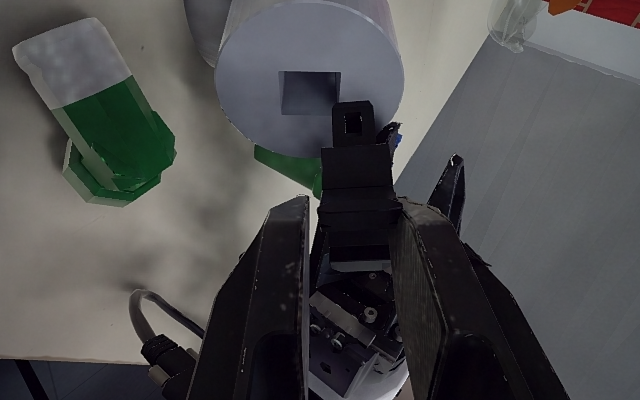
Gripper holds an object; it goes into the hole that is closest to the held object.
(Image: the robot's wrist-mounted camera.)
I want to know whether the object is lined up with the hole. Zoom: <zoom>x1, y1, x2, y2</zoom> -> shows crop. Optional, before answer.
<zoom>220, 40, 490, 310</zoom>
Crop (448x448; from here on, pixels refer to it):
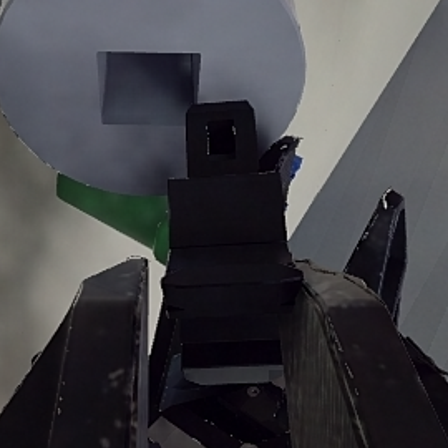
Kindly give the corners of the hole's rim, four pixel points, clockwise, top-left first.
[96, 51], [201, 53], [195, 125], [101, 124]
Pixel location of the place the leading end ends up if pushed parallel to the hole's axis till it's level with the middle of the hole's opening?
[216, 81]
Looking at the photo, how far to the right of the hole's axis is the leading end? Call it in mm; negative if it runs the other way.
13.1
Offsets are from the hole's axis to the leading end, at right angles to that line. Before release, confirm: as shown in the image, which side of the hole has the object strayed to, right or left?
Right
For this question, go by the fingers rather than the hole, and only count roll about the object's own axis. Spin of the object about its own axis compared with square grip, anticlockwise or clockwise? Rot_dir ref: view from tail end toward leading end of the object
anticlockwise
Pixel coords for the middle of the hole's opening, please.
[148, 90]
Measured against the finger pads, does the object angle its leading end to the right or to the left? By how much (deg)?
0°
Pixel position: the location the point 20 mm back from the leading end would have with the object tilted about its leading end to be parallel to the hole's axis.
[226, 195]
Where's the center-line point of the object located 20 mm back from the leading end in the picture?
[225, 210]
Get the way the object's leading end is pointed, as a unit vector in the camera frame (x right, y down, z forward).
[-0.01, -0.90, 0.44]
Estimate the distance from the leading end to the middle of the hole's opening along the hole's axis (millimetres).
10.0 mm
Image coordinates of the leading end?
[219, 115]
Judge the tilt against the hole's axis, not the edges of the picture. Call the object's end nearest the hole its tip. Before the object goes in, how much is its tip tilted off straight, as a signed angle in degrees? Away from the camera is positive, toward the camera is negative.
-11°
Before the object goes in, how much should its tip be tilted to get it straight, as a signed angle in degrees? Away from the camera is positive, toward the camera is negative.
+11°
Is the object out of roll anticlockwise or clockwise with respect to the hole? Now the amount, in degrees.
anticlockwise, 7°
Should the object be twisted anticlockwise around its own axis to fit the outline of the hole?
no
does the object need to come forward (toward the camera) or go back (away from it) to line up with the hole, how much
back, 1.5 mm
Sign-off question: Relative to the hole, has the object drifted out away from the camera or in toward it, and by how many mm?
In toward the camera, 1.5 mm
